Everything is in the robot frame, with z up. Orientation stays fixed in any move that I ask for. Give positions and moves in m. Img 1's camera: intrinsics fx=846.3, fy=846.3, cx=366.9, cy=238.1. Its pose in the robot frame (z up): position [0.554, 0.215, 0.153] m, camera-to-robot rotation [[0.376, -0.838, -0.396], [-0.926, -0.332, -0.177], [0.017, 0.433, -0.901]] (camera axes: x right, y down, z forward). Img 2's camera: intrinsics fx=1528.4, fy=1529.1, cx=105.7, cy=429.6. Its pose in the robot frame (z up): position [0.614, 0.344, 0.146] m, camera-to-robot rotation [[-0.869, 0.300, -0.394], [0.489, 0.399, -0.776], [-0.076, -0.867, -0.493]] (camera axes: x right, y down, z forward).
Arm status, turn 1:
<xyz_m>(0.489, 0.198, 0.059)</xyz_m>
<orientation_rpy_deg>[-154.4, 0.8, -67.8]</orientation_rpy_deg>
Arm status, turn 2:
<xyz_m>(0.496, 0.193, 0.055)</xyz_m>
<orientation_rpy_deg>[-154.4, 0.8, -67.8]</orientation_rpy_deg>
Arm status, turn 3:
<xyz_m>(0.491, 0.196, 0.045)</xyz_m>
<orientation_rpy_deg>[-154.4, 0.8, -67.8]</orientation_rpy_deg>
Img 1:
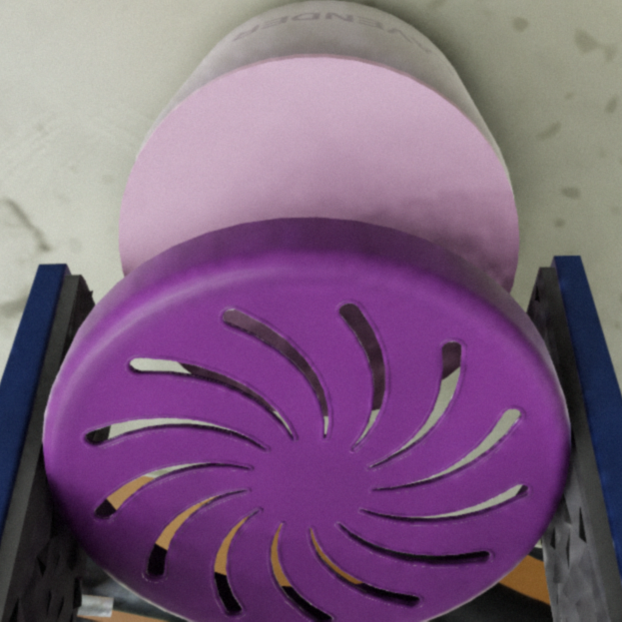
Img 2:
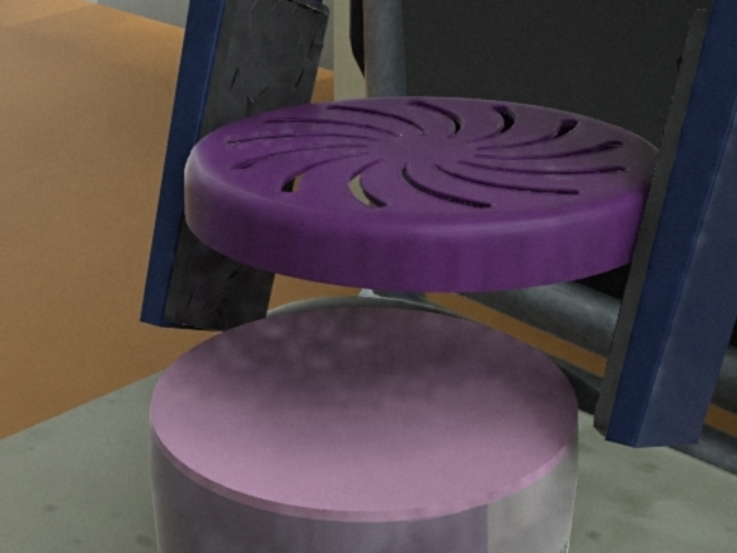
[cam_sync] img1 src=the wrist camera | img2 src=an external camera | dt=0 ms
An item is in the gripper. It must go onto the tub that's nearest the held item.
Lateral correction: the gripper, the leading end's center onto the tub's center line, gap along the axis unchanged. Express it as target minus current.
(0.013, 0.005, 0.000)
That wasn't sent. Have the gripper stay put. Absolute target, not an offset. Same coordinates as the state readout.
(0.491, 0.196, 0.045)
